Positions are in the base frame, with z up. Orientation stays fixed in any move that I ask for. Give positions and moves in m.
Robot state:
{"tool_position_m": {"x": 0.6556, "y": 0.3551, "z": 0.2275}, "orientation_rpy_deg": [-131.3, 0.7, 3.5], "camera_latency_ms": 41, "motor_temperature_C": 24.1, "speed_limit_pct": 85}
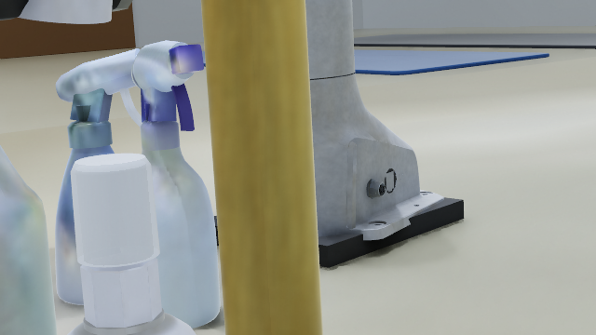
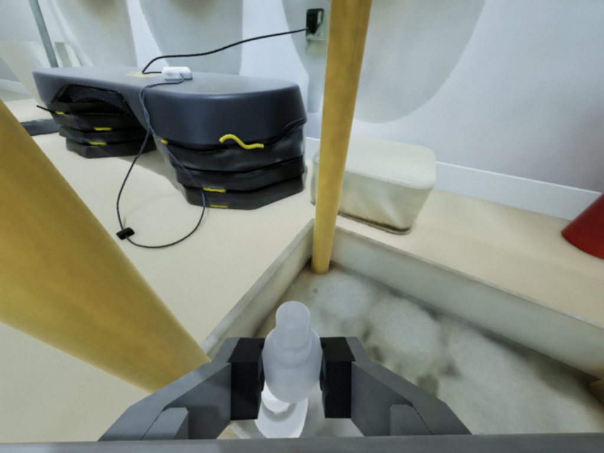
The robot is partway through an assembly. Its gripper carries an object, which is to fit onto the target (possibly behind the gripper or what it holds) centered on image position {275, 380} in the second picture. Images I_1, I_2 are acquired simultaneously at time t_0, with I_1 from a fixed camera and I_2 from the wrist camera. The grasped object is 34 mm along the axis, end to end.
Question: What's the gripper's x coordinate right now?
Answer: 0.6556
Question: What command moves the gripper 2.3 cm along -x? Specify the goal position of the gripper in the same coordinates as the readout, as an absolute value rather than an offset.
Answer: {"x": 0.6326, "y": 0.3551, "z": 0.2275}
